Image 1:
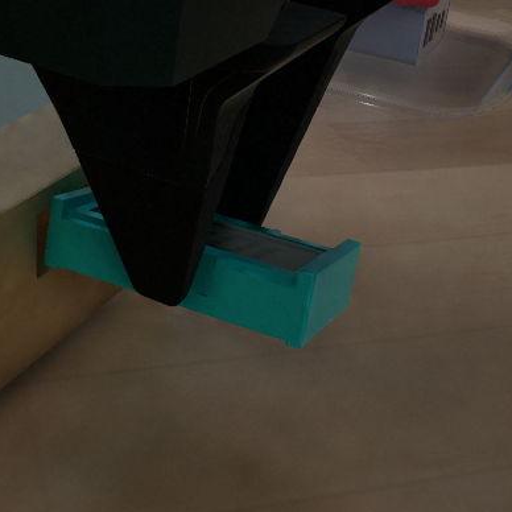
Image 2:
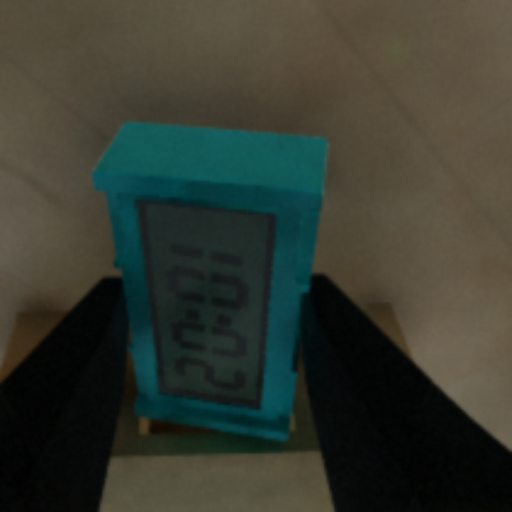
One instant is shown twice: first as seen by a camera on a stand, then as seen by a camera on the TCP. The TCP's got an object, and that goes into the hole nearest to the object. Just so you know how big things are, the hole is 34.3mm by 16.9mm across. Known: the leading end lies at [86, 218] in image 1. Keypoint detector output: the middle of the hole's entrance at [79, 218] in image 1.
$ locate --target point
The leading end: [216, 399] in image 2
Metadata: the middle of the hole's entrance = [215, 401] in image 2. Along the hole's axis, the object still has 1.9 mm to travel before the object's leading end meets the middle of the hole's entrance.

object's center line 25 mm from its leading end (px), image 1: [179, 246]
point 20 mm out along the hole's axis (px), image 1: [152, 243]
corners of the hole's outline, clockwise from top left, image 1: [36, 214], [119, 163], [116, 222], [36, 279]
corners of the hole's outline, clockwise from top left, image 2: [142, 374], [285, 370], [296, 430], [138, 434]
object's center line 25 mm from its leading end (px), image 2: [215, 322]
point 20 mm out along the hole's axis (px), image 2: [216, 340]
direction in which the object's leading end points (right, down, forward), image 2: [0.02, 0.73, 0.68]
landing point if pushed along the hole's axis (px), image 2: [216, 404]
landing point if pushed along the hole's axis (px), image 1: [79, 215]
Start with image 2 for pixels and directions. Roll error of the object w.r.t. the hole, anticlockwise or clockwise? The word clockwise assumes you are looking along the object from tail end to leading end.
clockwise
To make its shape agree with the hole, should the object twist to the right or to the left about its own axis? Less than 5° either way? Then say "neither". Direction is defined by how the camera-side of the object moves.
right
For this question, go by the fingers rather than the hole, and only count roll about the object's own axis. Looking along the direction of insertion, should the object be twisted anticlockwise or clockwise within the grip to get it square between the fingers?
anticlockwise
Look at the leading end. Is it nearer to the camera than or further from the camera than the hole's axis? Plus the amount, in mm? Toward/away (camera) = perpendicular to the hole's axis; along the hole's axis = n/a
nearer, 0.9 mm
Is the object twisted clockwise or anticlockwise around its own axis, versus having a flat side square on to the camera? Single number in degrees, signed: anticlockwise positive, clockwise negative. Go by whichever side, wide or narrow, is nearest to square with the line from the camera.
-11
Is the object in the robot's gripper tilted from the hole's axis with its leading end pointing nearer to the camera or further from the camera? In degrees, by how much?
further, 2°
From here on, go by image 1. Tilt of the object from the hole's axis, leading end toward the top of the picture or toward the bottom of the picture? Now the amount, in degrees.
down, 2°
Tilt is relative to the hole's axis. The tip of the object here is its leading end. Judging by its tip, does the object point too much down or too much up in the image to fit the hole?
down
